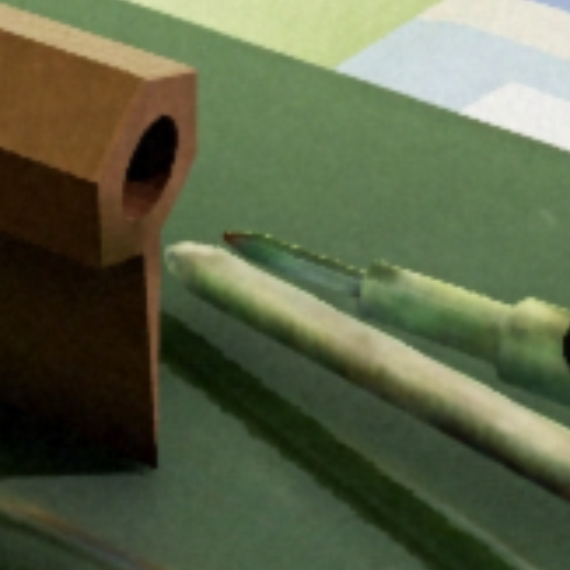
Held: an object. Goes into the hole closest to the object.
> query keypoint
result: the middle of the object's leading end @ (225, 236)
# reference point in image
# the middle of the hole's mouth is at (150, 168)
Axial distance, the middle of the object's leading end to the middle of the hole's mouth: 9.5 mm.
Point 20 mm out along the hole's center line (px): (379, 252)
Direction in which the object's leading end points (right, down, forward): [-0.83, -0.29, 0.48]
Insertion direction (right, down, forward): [-0.84, -0.31, 0.46]
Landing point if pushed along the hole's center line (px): (118, 195)
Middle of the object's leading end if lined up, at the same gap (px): (255, 206)
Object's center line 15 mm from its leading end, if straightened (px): (407, 305)

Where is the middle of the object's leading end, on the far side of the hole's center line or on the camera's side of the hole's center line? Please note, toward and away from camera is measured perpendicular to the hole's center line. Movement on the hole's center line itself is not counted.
Camera's side

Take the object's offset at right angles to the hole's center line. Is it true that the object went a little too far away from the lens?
No

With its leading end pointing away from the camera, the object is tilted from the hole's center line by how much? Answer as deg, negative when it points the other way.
1
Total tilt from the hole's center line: 2 deg
